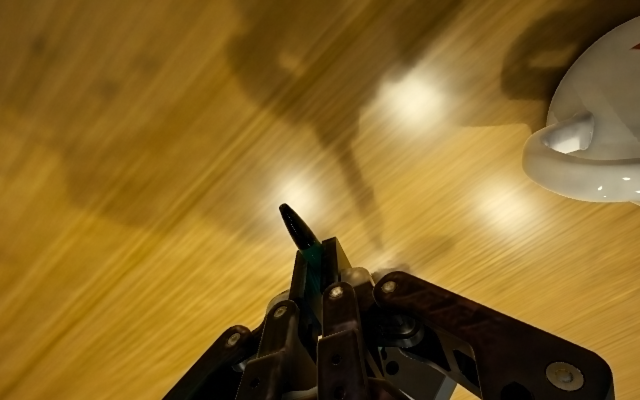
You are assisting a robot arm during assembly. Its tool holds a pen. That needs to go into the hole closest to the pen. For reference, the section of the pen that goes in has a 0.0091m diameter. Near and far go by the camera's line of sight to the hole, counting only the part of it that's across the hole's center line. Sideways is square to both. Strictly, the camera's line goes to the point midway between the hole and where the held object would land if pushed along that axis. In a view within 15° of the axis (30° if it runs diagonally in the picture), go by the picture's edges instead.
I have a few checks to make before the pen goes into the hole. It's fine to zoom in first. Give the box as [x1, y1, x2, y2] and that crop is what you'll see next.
[330, 300, 430, 400]
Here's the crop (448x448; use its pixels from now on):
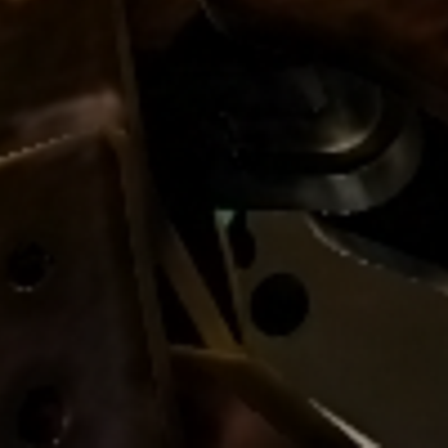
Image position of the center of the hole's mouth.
(278, 304)
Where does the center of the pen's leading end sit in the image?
(237, 254)
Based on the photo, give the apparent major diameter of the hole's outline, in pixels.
67 px
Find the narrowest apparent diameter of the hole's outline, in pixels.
57 px
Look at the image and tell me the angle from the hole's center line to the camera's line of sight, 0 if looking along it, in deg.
37°
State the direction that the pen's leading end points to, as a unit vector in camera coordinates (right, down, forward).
[0.40, 0.72, 0.57]
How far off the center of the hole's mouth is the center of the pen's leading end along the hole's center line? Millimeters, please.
14 mm
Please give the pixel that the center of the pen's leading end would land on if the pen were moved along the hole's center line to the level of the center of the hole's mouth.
(281, 303)
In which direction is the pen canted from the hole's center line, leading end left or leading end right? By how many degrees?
Left, 4°
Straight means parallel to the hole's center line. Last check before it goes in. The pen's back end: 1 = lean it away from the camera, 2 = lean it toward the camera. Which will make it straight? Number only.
1
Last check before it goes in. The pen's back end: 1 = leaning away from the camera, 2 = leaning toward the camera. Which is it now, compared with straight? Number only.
2
